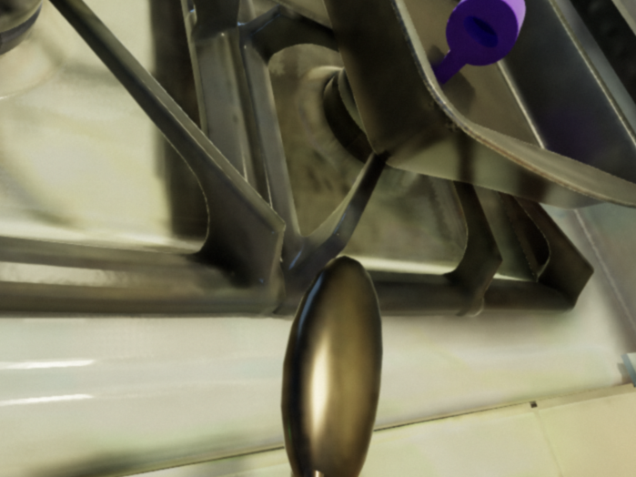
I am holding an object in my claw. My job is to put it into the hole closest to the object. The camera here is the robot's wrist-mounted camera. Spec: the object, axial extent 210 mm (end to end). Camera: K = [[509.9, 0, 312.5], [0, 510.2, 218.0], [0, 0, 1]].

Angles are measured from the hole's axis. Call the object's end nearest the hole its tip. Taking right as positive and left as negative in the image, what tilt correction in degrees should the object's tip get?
13°
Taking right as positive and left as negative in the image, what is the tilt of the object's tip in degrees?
-13°
